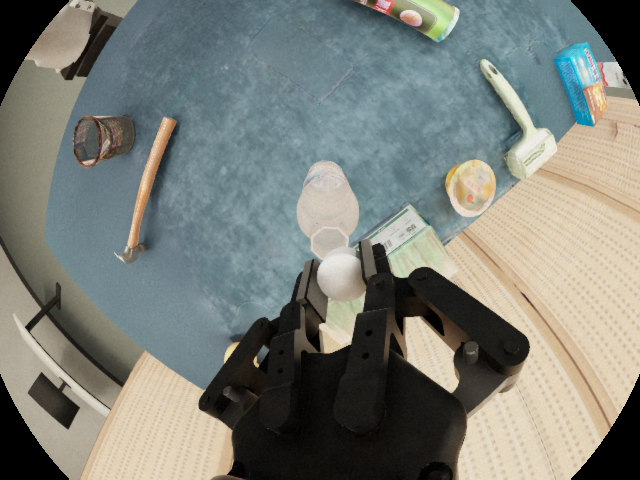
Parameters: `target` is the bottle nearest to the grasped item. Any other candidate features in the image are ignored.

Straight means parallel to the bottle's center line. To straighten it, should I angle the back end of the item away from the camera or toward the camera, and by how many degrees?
Away from the camera, 12 degrees

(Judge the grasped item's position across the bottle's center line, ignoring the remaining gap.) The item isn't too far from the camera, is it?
Yes, it is.

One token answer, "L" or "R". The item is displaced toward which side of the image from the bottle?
R

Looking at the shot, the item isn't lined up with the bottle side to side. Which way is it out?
Right

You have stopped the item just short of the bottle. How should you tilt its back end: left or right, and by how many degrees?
Right, 10°
